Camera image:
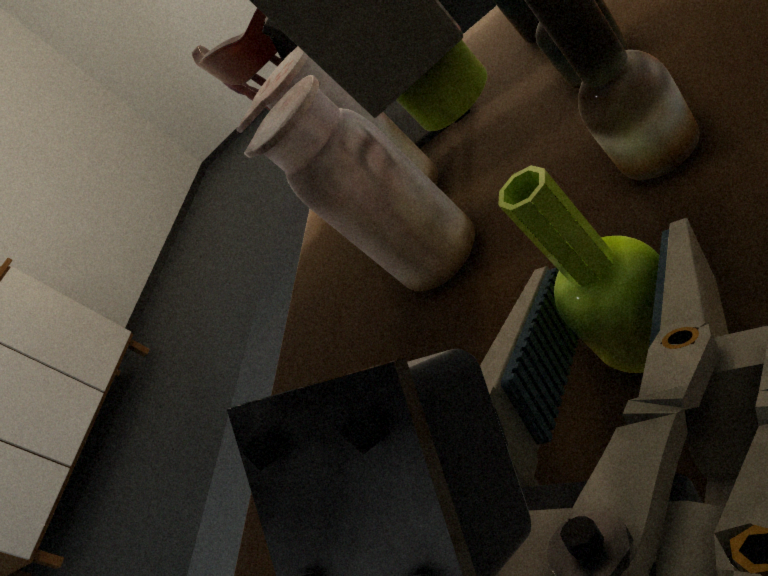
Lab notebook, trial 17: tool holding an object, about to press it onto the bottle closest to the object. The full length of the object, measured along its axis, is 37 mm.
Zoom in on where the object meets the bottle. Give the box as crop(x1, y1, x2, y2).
crop(410, 30, 650, 270)
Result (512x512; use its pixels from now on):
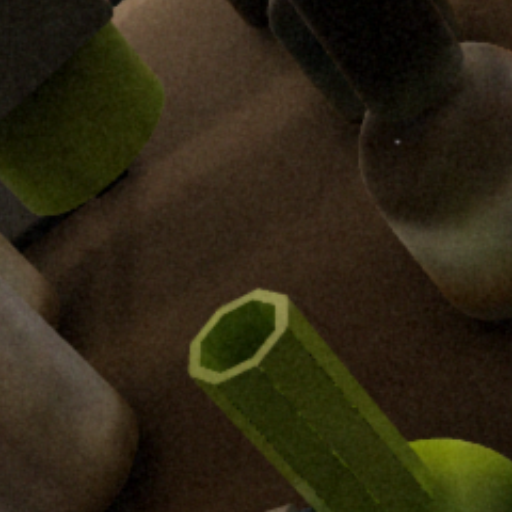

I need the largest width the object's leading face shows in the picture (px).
183 px

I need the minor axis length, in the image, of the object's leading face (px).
67 px

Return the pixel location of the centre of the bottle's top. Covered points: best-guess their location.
(236, 335)

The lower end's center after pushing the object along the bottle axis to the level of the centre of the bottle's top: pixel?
(250, 325)

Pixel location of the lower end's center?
(97, 151)

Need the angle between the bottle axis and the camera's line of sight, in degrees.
57 degrees

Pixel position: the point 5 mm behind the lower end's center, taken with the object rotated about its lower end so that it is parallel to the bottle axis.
(64, 114)

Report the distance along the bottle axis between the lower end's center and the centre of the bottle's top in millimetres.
26.5 mm

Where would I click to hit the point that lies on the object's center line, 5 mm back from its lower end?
(64, 114)
